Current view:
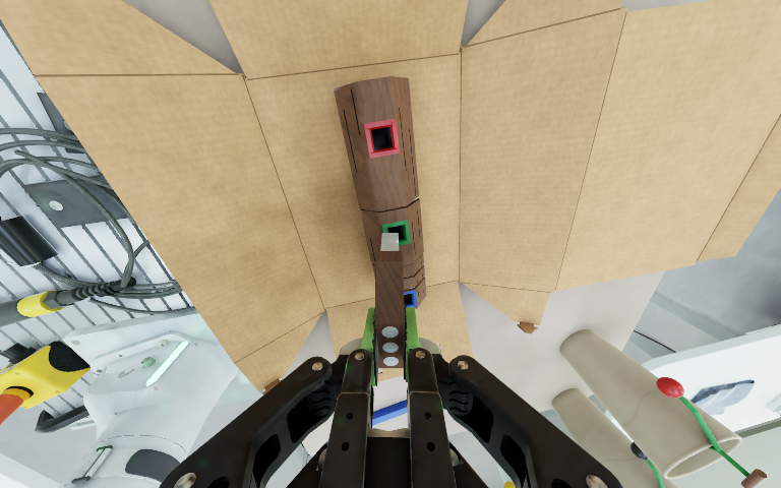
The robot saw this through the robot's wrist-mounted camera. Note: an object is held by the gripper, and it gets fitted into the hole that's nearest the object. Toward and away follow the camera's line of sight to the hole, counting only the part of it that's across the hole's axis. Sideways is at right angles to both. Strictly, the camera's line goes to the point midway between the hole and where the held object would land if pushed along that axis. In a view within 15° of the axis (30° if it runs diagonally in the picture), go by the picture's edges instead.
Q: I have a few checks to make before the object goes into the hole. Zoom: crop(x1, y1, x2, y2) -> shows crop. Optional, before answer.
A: crop(320, 200, 430, 310)
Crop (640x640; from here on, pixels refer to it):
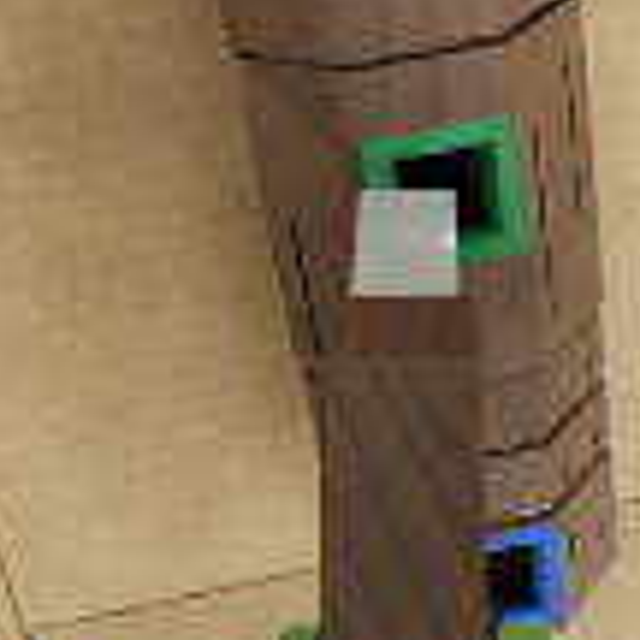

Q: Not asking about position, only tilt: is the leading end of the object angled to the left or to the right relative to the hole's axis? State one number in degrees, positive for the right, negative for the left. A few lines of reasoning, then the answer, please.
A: Leading end at (407, 219)
50 mm back along its center line: (403, 454)
If it were straight, that would be at (491, 428)
The difference has a component of 90.6 px to the left
At about 10.02 px/mm, that's 90.6 / 10.02 = 9.0 mm
Its back end leans asin(9.0 / 50) = 10° that way, so its leading end points to the right
So: 10

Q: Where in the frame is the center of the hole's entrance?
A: (445, 198)

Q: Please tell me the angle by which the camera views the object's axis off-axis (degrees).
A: 28

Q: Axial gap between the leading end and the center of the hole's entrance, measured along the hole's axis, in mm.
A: 6.9 mm

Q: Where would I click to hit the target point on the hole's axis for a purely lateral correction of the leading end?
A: (455, 219)

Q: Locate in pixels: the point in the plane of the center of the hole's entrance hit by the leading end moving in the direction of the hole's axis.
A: (399, 198)
